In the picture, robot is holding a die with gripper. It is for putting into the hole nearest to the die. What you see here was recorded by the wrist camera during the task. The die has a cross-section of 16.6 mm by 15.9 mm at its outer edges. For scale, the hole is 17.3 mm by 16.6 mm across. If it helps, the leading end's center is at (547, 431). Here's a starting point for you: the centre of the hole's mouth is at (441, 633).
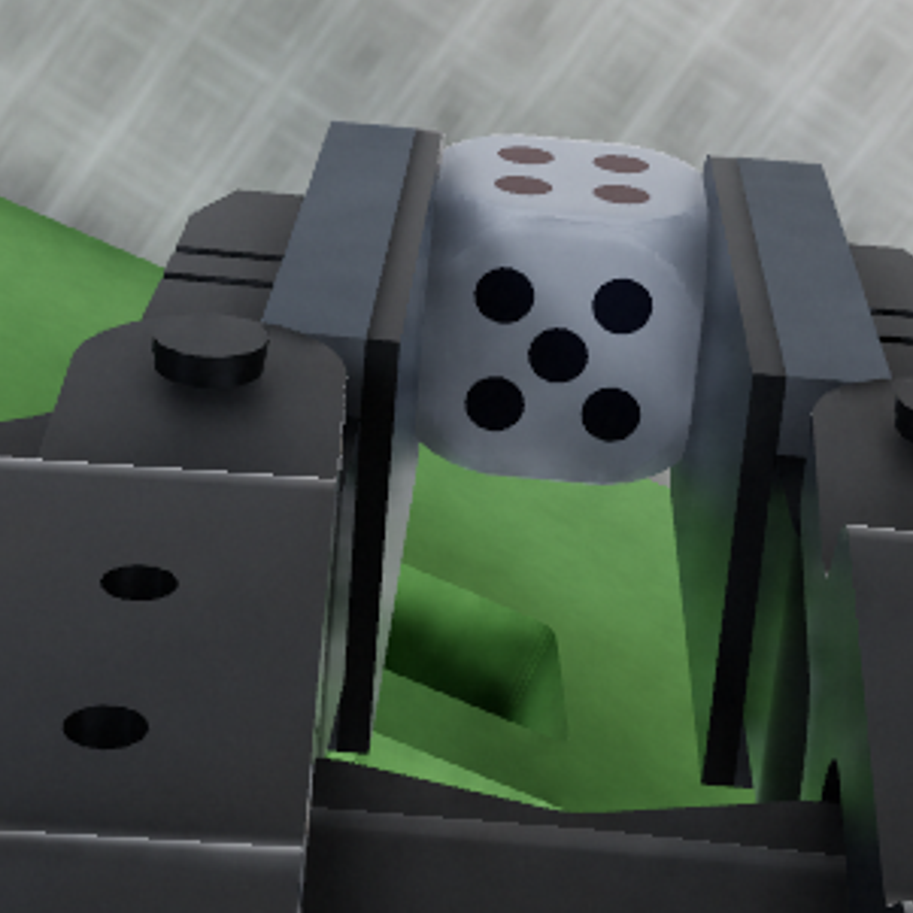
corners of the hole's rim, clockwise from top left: (322, 529), (555, 627), (570, 746), (315, 640)
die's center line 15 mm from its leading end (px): (570, 200)
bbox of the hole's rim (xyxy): [315, 529, 570, 746]
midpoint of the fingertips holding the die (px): (560, 339)
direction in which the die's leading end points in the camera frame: [-0.08, 0.94, 0.33]
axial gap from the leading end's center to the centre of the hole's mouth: 16.5 mm
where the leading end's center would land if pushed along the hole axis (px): (432, 654)
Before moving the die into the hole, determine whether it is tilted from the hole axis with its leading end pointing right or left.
right
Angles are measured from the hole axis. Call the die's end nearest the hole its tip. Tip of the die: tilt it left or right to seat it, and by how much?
Left by 20°
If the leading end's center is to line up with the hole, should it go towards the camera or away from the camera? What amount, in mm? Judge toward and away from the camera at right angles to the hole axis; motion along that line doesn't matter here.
away, 3.7 mm
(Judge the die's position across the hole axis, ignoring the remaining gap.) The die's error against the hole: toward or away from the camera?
Toward
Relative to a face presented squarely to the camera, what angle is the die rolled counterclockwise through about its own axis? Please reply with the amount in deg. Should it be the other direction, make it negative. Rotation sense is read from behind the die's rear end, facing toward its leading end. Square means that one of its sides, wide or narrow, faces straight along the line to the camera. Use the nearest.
1
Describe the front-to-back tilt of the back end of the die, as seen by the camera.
Leaning toward the camera
